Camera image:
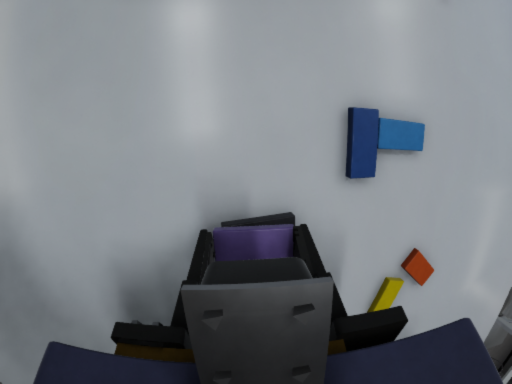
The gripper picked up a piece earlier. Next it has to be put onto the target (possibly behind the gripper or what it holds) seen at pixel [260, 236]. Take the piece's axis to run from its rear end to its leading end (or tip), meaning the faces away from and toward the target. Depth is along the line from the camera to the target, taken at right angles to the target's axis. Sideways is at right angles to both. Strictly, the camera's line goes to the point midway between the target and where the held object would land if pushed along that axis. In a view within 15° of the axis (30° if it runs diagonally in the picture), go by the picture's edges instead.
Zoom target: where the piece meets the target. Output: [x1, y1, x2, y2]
[170, 170, 320, 320]
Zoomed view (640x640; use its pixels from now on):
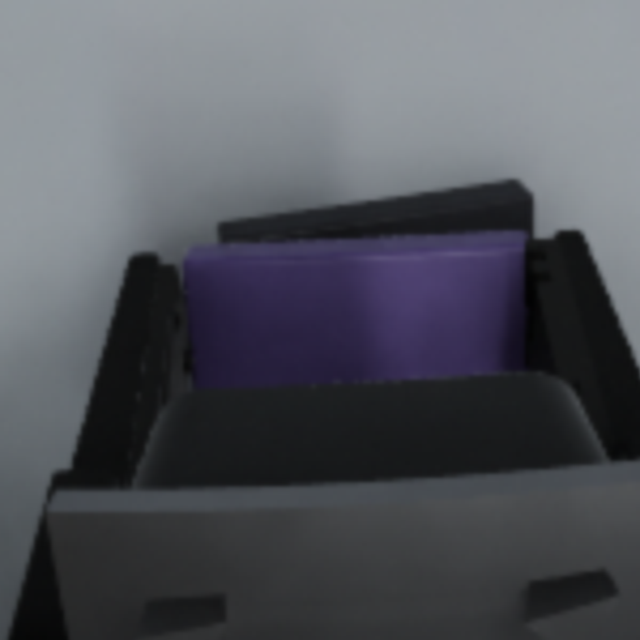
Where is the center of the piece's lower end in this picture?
[359, 308]
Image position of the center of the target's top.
[386, 283]
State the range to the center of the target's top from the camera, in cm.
15.3 cm
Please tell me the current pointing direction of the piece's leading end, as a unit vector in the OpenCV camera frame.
[-0.03, -0.19, 0.98]
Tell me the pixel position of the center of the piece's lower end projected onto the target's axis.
[398, 306]
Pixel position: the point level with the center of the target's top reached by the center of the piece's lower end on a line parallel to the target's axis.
[349, 285]
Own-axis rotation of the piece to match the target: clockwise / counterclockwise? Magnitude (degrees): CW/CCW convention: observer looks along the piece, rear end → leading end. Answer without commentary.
Counterclockwise, 3°
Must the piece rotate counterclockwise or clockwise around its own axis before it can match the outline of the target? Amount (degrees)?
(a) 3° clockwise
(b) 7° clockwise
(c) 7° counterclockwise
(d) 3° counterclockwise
d
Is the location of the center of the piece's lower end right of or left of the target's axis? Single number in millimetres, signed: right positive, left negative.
-4.6
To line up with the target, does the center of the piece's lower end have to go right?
Yes
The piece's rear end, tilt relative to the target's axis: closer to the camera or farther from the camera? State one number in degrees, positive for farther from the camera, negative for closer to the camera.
-9
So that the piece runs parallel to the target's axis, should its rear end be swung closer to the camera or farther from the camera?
Farther
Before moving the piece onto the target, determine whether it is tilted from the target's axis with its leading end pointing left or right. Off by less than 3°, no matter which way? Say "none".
Right
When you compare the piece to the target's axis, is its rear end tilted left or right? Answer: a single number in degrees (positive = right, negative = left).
-7
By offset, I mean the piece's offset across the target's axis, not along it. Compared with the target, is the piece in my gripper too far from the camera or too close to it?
It's too close to the camera.
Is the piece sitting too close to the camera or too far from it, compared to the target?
Too close
